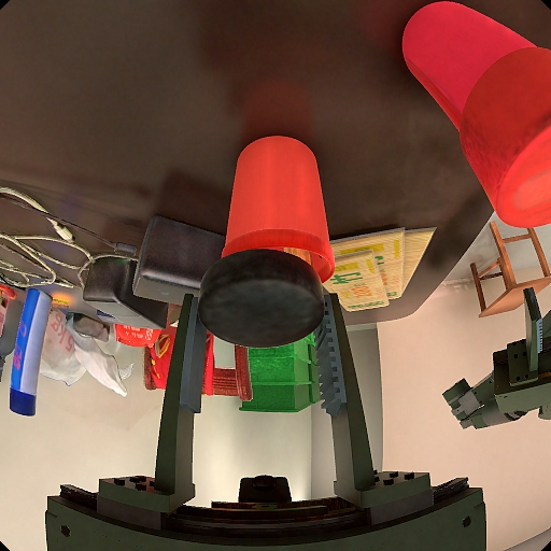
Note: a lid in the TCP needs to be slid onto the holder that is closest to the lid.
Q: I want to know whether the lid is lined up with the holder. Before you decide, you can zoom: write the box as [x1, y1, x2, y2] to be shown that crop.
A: [110, 110, 400, 400]
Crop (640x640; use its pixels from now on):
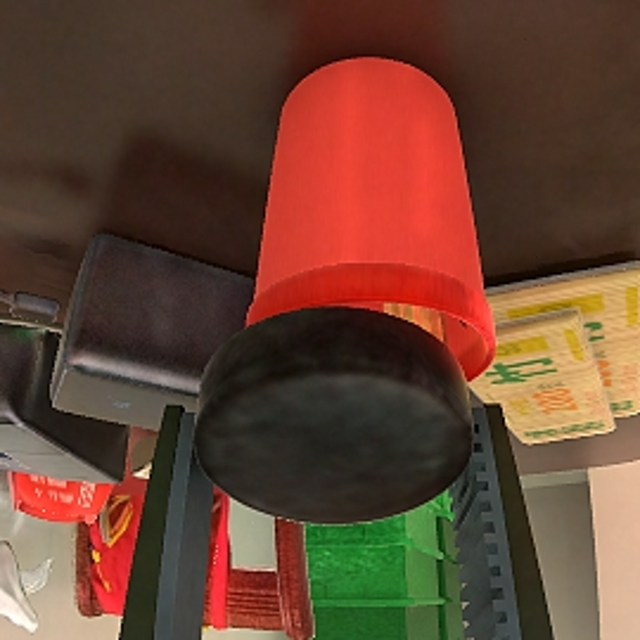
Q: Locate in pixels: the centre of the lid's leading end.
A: (333, 408)
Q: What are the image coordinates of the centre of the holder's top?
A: (370, 361)
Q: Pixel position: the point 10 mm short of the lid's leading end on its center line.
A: (333, 450)
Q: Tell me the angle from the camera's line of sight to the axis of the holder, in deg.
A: 66.2
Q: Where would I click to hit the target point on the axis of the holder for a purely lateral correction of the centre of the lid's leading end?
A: (370, 407)
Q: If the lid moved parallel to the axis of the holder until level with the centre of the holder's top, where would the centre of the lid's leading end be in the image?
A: (334, 362)
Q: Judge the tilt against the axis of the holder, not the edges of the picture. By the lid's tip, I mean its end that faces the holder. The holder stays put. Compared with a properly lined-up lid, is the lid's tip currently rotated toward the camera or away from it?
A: The tip is rotated 20.0° away from the camera.
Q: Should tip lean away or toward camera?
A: toward
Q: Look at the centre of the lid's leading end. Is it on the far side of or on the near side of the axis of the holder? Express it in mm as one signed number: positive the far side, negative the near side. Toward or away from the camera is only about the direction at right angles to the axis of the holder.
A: 0.6
